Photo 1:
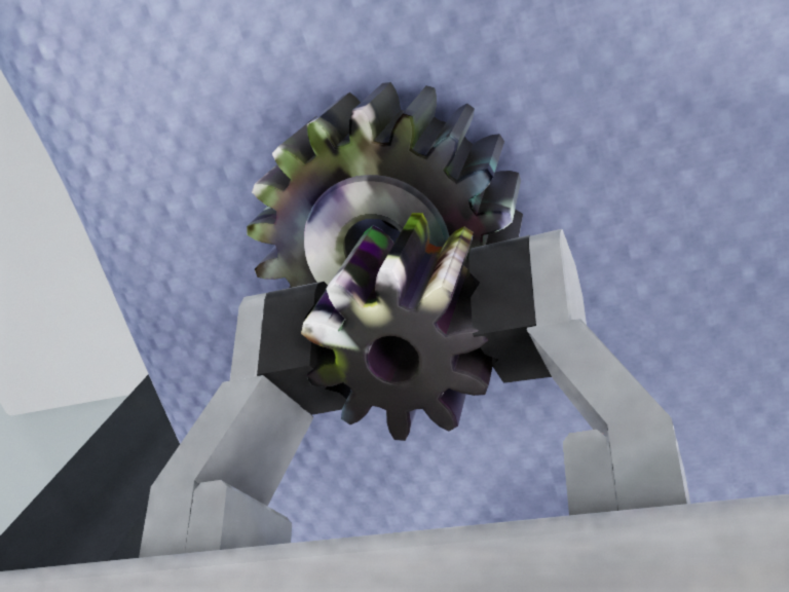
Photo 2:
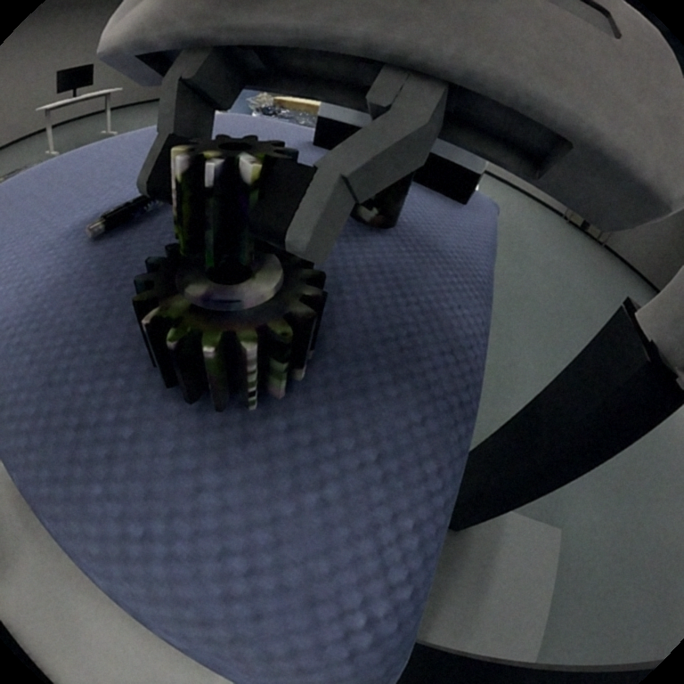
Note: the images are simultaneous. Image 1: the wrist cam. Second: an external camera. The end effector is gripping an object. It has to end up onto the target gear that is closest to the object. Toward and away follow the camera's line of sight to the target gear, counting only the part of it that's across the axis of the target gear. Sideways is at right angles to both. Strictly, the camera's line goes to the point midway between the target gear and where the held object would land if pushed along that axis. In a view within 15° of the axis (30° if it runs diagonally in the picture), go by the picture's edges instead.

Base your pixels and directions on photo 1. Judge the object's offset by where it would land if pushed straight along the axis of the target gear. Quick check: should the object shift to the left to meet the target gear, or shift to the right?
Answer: It should shift to the left.

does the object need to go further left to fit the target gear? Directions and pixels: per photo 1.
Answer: yes

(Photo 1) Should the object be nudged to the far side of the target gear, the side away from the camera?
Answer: No

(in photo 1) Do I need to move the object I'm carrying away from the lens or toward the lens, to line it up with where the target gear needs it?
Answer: I need to move it toward the lens.

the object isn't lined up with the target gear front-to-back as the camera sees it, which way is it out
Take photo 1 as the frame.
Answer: back, away from the camera
